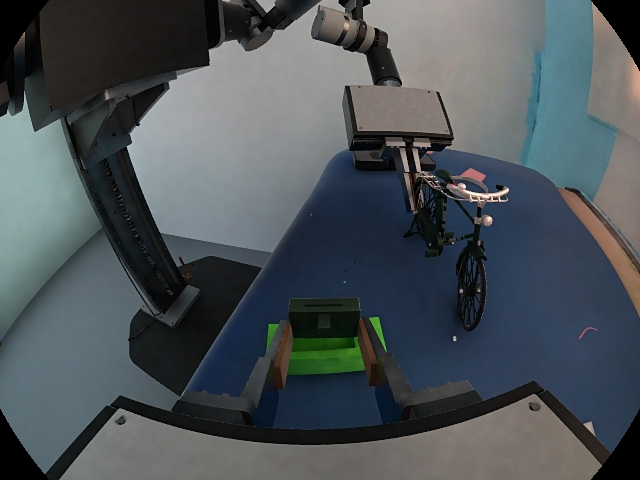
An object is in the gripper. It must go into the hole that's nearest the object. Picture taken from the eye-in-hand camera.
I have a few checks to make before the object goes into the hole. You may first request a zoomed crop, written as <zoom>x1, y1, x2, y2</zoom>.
<zoom>250, 220, 410, 380</zoom>
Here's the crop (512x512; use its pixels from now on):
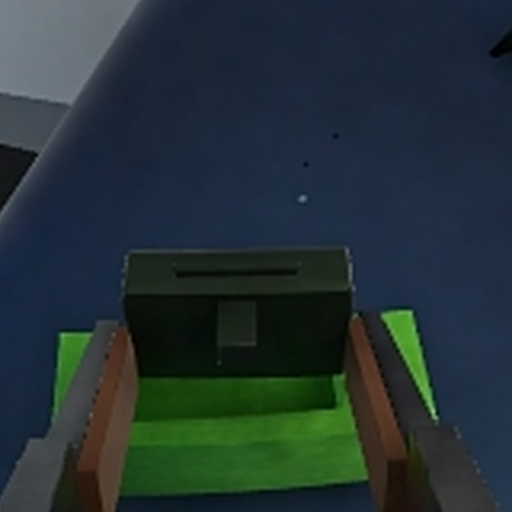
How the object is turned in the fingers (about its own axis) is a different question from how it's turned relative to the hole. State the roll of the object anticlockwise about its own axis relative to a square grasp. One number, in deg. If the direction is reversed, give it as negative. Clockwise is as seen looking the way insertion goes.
-2
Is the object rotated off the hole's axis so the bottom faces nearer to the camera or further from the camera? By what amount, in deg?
0°
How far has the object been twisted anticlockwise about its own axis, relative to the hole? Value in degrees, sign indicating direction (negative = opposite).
-3
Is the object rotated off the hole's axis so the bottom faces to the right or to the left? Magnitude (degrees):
0°
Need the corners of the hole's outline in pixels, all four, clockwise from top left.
[125, 352], [334, 338], [344, 407], [123, 422]
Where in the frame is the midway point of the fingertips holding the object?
[239, 355]
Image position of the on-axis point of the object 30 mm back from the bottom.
[236, 267]
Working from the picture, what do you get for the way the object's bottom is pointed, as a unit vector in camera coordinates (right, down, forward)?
[0.04, 0.78, 0.62]
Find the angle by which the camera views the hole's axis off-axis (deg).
29°
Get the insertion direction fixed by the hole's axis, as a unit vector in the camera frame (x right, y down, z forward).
[0.04, 0.78, 0.62]
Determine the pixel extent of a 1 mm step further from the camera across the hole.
4.0
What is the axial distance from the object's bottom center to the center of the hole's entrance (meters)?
0.0088 m
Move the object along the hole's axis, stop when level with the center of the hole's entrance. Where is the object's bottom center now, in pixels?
[241, 372]
